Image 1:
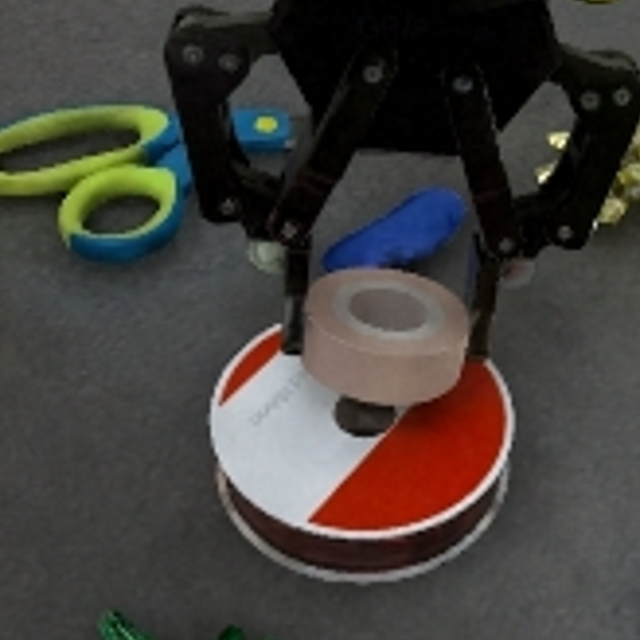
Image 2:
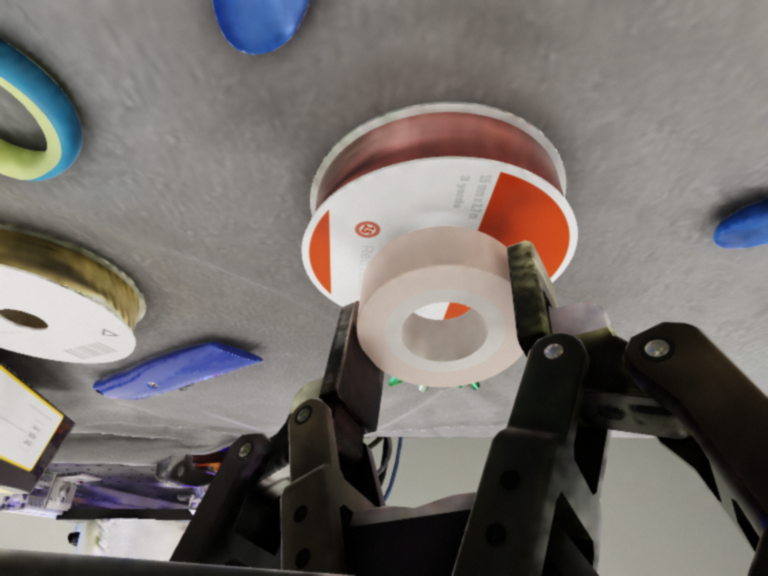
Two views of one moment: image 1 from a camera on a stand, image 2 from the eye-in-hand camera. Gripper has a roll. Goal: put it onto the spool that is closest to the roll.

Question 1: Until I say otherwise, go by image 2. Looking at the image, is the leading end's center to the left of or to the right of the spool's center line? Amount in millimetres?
right, 1 mm

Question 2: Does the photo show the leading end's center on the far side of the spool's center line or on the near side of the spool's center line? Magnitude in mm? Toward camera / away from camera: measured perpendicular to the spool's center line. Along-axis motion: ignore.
near side, 9 mm

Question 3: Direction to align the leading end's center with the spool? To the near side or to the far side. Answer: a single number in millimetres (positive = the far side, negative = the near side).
9

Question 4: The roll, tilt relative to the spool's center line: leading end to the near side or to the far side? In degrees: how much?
far side, 17 deg

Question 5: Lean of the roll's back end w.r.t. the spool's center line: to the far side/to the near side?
near side
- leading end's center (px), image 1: [379, 358]
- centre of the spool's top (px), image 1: [364, 412]
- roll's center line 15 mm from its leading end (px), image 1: [386, 320]
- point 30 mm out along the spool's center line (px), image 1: [367, 352]
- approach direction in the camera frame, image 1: [-0.15, 0.69, 0.71]
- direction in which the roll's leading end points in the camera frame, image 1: [-0.23, 0.85, 0.47]
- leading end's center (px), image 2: [440, 291]
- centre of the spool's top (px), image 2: [436, 262]
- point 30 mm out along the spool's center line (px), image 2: [441, 335]
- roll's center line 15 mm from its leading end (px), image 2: [443, 323]
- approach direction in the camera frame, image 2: [0.00, -0.85, 0.53]
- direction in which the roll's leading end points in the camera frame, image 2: [0.04, -0.66, 0.75]
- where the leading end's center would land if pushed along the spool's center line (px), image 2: [437, 248]
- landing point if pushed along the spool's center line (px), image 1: [377, 394]

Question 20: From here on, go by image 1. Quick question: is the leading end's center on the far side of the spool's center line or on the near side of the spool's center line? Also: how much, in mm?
far side, 8 mm

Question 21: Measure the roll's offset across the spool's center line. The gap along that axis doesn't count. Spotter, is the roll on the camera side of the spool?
No

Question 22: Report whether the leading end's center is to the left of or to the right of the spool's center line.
right

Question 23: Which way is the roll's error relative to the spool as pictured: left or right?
Right
